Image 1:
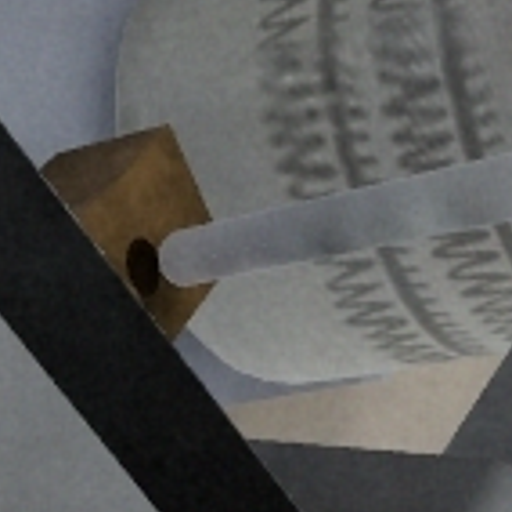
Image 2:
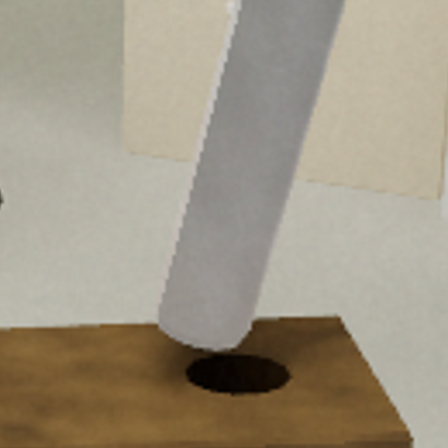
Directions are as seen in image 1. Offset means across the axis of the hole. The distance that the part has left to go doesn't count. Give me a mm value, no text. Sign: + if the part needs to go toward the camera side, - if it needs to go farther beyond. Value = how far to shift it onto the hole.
3.5
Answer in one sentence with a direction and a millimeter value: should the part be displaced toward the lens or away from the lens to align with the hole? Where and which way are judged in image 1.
It should be displaced 3.5 mm toward the lens.
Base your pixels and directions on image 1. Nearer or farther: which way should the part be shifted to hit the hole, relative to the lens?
Nearer
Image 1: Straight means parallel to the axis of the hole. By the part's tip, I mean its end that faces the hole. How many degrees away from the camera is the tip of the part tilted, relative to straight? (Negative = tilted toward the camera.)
13°
